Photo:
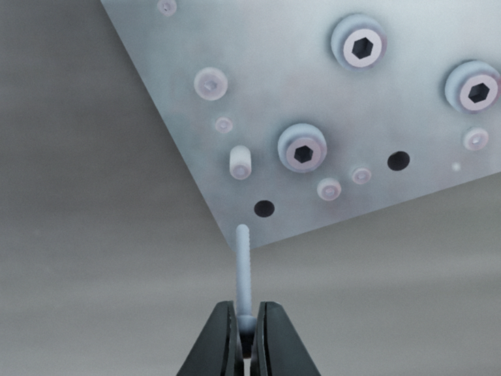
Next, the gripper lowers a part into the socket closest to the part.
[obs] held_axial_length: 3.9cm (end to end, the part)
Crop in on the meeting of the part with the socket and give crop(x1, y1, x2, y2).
crop(140, 150, 310, 320)
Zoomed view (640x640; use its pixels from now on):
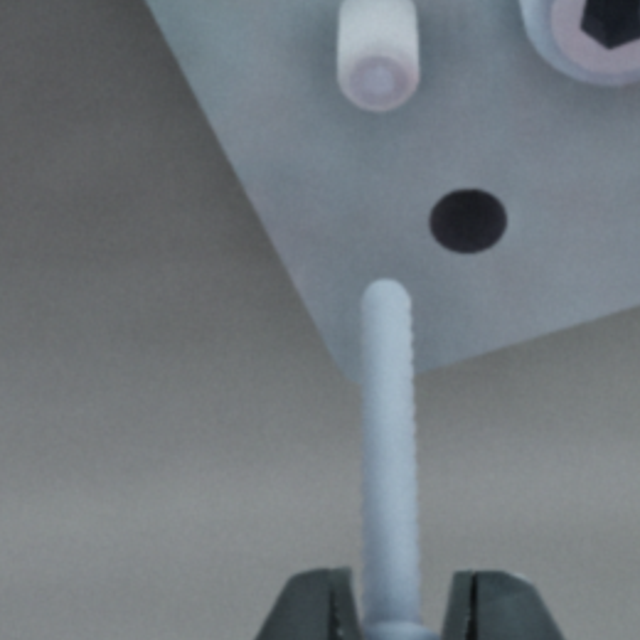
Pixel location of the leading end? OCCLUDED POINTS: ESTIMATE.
(385, 296)
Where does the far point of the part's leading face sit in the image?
(386, 316)
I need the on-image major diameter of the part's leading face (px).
51 px
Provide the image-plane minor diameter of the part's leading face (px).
41 px
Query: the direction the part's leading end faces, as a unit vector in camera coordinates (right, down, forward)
[-0.03, -0.51, 0.86]
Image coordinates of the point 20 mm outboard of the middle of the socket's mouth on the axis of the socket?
(482, 386)
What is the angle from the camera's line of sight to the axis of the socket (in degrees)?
34°
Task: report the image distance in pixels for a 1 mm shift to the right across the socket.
13.1
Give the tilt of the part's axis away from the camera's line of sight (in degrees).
36°
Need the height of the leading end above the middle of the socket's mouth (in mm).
14.3 mm
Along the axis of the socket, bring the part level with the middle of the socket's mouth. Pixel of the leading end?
(383, 185)
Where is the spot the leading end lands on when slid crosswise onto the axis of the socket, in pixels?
(477, 334)
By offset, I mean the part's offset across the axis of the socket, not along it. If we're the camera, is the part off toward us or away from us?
toward us
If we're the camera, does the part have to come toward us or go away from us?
away from us
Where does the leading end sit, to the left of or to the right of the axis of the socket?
left
